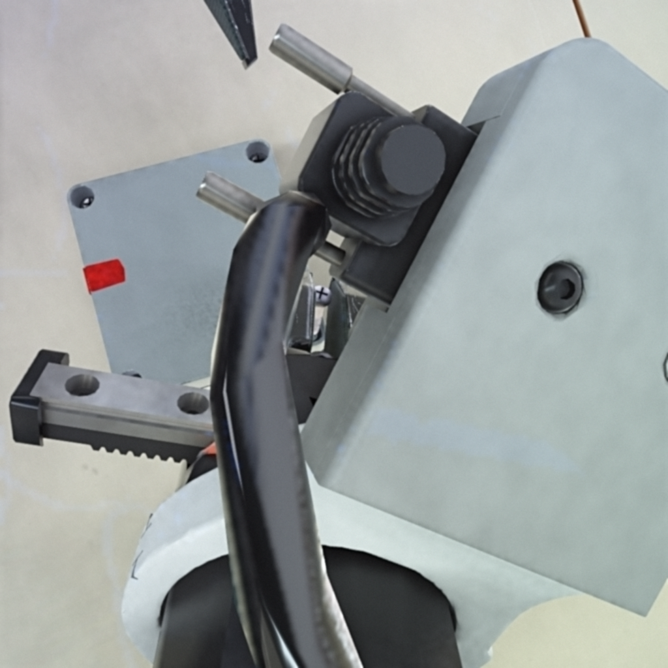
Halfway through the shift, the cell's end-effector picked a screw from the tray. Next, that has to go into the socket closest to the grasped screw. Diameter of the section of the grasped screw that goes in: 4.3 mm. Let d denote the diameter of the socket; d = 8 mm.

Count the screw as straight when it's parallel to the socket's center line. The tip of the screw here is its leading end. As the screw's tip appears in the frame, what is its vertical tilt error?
Tip tilted down
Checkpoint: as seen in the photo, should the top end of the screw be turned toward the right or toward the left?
left
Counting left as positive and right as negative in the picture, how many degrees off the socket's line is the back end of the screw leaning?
-5°
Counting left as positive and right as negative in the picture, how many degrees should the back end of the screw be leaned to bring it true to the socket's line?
5°
